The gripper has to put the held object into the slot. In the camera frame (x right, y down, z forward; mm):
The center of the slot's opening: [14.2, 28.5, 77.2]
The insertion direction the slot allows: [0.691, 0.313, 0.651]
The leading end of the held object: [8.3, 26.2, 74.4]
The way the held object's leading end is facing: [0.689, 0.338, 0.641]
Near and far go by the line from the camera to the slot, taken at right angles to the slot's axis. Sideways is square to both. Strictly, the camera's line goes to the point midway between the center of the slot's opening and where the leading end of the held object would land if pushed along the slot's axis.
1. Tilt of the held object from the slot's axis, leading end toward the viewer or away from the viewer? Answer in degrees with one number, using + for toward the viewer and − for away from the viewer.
0
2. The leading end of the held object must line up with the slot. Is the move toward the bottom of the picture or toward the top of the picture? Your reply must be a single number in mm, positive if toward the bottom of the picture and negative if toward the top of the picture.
1
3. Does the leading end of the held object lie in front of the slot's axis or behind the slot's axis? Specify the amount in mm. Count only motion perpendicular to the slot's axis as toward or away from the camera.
Behind, 2 mm
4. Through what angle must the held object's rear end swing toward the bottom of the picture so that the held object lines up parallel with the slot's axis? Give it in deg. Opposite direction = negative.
2
